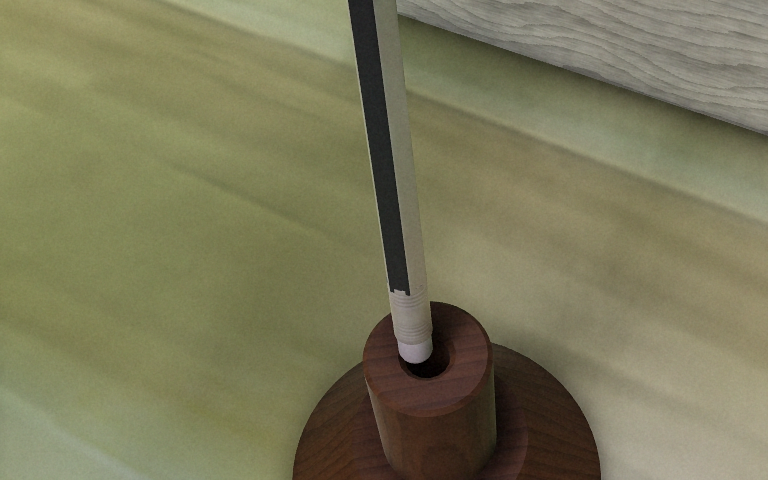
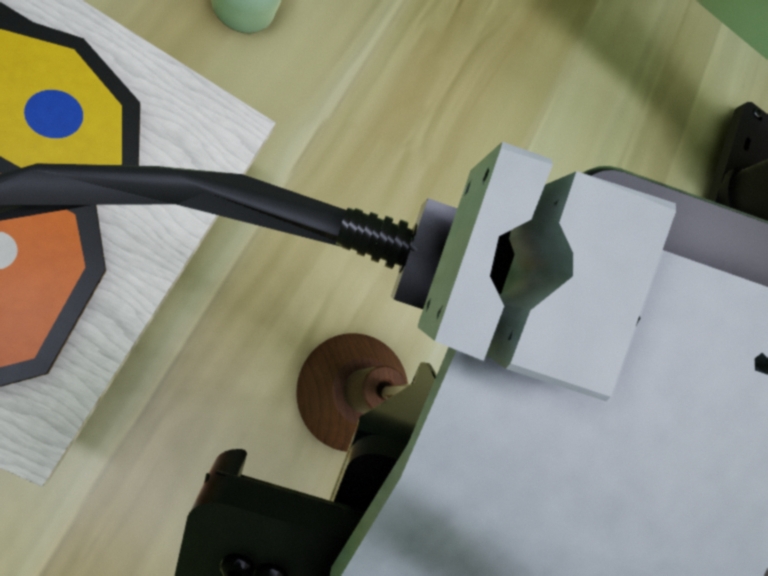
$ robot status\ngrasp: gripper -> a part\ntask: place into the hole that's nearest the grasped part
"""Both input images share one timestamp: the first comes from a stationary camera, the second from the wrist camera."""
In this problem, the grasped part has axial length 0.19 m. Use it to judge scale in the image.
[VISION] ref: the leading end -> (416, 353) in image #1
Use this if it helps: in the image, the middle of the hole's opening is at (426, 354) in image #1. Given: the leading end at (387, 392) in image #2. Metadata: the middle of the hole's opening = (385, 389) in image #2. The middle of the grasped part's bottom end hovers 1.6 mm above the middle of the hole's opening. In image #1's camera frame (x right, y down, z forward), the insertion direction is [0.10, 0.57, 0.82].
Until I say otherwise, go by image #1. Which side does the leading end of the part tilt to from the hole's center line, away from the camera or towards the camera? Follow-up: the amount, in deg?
towards, 13°
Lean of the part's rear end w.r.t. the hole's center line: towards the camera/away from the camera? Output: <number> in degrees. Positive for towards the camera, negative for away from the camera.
-13
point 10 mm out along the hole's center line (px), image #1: (423, 329)
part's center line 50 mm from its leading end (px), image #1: (390, 152)
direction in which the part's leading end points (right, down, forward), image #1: [0.11, 0.74, 0.67]
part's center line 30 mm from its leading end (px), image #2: (394, 392)
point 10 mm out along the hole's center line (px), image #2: (391, 388)
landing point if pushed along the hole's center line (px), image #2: (386, 392)
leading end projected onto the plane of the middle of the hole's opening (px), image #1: (416, 356)
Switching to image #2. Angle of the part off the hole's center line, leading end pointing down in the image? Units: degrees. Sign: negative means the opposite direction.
0
